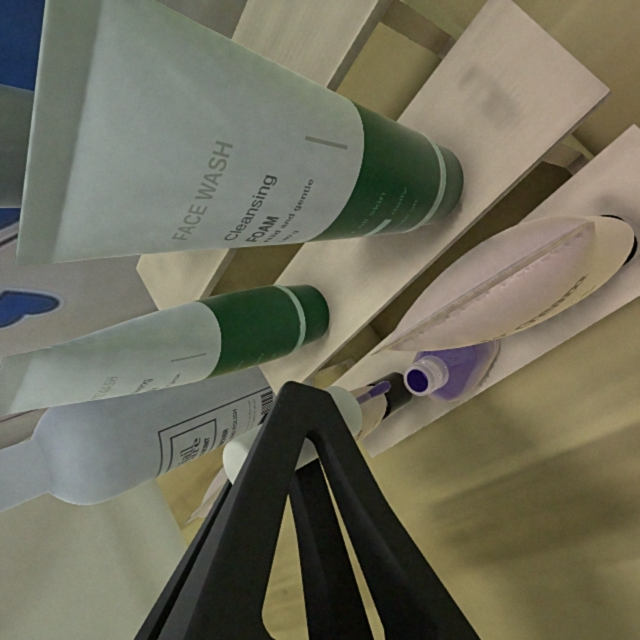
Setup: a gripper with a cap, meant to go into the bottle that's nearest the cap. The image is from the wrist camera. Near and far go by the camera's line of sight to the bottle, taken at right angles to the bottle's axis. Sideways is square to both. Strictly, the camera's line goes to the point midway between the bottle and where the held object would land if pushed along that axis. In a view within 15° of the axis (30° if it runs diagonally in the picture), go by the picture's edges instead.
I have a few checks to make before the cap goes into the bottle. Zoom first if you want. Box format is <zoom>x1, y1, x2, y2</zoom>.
<zoom>340, 310, 480, 450</zoom>
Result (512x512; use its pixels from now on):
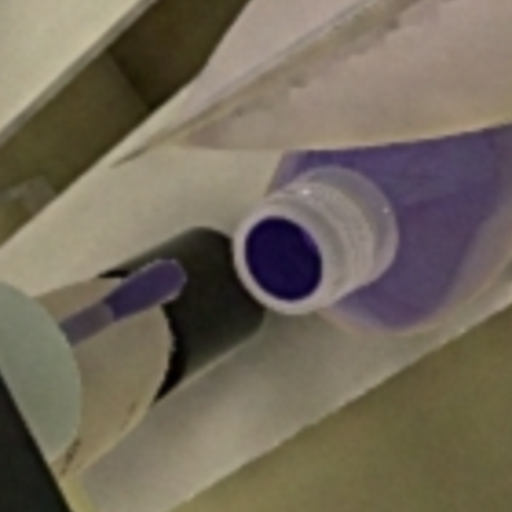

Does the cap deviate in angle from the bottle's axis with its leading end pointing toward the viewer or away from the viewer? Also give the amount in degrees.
0°

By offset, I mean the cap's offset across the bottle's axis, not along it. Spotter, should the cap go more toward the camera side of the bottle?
Yes

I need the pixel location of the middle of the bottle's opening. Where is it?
(281, 259)

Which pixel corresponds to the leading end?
(172, 274)

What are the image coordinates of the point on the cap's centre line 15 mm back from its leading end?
(86, 323)

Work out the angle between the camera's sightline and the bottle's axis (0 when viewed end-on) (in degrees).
34°

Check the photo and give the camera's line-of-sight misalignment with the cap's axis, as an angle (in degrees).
38°

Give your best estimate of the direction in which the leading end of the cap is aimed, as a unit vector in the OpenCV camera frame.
[0.65, -0.19, 0.73]

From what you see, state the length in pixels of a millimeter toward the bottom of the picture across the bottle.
9.8

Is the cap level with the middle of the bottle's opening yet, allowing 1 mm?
no

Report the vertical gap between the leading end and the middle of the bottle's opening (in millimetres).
13.8 mm

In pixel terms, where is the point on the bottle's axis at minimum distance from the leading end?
(213, 300)

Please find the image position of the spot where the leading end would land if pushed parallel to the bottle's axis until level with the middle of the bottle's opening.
(242, 235)
